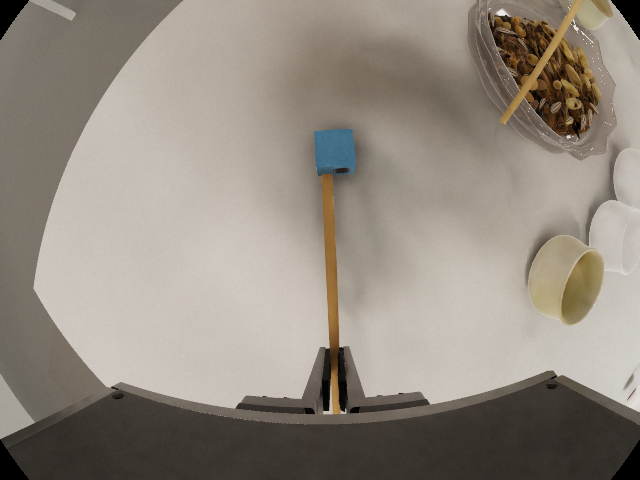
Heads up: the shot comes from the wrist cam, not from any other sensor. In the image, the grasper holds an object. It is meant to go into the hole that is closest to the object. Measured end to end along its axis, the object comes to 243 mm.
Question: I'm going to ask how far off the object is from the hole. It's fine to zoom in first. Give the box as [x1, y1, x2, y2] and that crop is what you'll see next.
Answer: [290, 130, 390, 230]
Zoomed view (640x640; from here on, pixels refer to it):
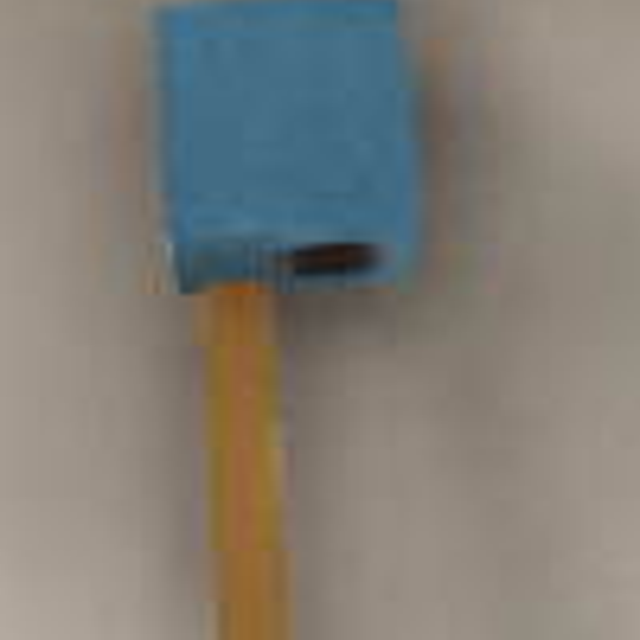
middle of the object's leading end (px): (235,285)
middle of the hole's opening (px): (329,260)
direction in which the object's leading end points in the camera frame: [-0.05, -1.00, 0.00]
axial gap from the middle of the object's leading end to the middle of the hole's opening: 1.0 mm
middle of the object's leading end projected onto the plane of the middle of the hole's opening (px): (234,275)
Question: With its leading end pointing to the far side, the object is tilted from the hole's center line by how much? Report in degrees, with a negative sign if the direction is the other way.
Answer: -3
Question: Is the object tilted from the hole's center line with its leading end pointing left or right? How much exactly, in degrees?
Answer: 0°
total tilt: 3°
